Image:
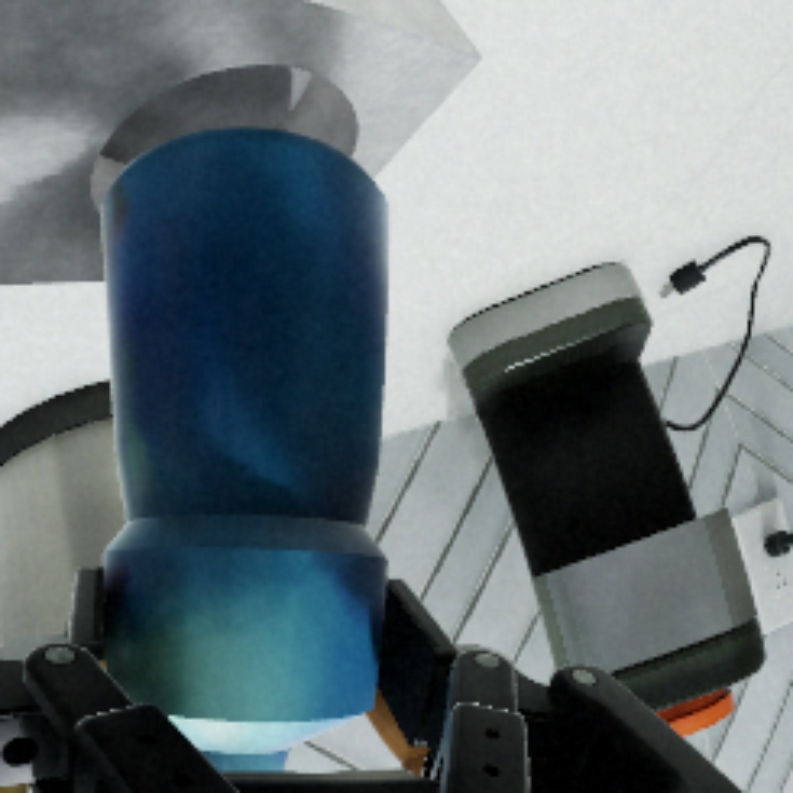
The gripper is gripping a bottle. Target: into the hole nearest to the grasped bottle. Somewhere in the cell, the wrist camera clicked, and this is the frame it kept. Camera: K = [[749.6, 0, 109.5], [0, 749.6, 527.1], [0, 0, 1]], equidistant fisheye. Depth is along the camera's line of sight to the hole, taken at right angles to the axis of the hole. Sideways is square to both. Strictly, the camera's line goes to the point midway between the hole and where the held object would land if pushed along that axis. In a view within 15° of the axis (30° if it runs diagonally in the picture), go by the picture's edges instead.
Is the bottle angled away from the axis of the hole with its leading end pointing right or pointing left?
Right

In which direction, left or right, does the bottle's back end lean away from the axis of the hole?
Left

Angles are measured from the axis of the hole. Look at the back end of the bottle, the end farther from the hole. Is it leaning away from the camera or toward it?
Away

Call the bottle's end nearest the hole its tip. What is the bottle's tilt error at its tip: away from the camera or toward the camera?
The tip is off by 1.8° toward the camera.

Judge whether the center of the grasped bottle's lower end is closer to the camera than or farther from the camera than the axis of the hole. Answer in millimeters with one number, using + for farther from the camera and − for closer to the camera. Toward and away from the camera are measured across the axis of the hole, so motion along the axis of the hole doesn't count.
1

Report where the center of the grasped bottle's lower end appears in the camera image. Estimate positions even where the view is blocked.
[245, 202]

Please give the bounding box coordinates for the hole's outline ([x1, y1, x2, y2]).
[91, 64, 357, 246]

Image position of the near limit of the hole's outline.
[189, 78]

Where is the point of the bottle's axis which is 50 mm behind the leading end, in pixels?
[248, 387]

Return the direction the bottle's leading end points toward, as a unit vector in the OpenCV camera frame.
[0.04, -0.99, 0.09]

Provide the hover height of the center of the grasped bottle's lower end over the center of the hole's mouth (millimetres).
12 mm

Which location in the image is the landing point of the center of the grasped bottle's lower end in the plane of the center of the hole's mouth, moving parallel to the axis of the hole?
[230, 167]

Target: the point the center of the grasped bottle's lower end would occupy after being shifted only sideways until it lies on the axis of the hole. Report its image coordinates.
[243, 201]
